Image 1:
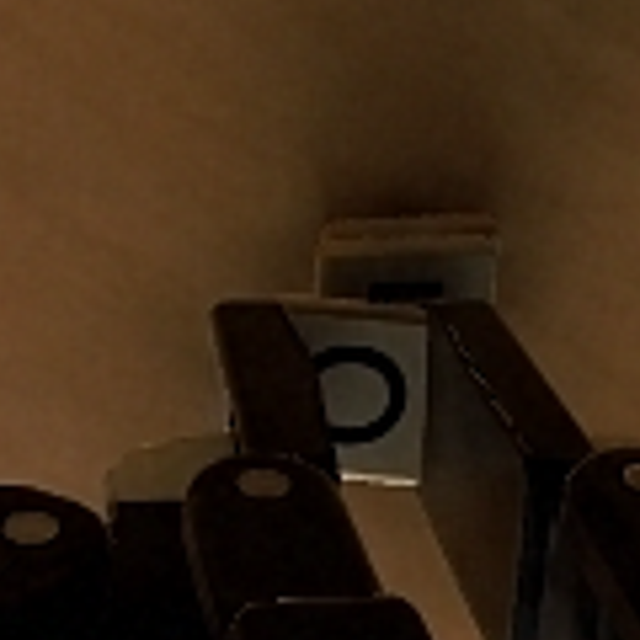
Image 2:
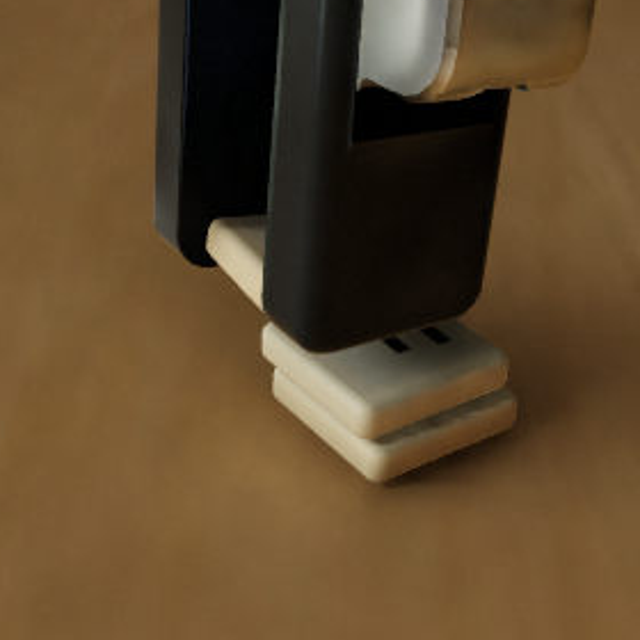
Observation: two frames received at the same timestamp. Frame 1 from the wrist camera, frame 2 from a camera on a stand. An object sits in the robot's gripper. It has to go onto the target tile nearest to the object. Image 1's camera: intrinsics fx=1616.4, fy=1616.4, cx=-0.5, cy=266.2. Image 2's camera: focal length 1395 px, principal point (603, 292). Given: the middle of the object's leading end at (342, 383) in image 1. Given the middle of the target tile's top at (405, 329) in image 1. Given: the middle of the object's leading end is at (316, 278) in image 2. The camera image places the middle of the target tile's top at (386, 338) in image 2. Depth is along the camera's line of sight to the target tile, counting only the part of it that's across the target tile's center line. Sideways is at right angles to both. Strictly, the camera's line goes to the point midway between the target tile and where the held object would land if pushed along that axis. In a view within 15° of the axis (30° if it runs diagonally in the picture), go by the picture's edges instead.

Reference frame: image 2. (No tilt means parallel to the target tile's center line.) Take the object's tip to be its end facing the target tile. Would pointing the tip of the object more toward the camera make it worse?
Yes
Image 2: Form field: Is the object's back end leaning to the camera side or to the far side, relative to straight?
The back end leans 6.9° to the far side.
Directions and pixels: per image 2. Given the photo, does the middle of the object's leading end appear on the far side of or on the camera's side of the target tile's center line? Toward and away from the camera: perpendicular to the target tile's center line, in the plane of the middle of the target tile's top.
Far side
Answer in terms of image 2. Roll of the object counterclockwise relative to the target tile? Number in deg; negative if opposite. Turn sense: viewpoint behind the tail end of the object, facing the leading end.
-8.6
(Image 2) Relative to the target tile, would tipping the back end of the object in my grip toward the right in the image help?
No
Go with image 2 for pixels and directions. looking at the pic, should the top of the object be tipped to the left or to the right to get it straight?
left
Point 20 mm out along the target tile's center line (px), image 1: (456, 423)
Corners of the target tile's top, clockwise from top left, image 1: (320, 253), (501, 244), (486, 402), (314, 410)
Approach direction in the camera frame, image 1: [-0.02, -0.41, 0.91]
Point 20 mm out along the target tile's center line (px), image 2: (400, 161)
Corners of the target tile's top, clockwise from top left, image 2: (255, 321), (405, 275), (516, 355), (364, 413)
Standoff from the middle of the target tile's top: 4.3 mm
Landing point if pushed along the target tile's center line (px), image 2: (314, 315)
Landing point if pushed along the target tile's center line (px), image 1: (334, 363)
